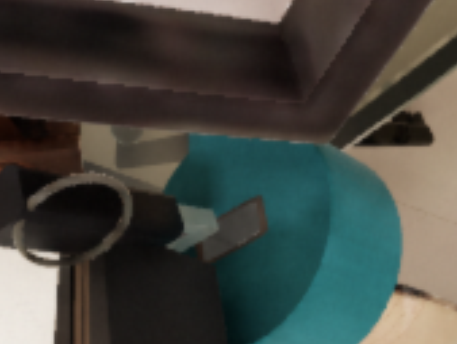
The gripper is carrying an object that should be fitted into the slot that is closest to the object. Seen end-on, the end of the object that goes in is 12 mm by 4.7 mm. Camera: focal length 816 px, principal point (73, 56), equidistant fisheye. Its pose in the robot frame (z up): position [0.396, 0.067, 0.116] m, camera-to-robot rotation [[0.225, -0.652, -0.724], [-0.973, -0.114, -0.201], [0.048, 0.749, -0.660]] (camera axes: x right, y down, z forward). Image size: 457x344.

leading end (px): (192, 233)
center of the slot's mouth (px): (229, 231)
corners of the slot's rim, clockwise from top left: (200, 231), (255, 199), (261, 232), (204, 263)
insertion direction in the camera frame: [0.77, 0.39, 0.50]
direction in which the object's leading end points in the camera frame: [0.73, 0.23, 0.64]
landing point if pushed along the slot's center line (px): (214, 241)

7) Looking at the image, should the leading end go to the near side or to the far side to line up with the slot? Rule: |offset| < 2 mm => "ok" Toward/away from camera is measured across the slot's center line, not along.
near side

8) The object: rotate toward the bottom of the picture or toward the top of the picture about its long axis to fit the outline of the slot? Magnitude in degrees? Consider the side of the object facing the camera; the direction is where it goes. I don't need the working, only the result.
2° down

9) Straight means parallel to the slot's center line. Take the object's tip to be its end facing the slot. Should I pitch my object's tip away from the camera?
No.

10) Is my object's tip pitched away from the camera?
Yes.

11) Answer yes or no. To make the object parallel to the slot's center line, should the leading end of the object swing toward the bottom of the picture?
yes

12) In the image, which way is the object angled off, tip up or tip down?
Tip up

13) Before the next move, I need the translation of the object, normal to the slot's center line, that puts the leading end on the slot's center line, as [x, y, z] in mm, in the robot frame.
[3.6, -1.8, -0.2]

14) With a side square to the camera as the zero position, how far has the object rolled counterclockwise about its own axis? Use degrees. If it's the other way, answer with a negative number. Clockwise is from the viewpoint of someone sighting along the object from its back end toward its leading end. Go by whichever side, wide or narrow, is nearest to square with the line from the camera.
31

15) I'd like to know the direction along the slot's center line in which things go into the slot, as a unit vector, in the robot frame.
[-0.45, -0.90, 0.00]

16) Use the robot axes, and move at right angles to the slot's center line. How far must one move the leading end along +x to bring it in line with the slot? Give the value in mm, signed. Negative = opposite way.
3.6
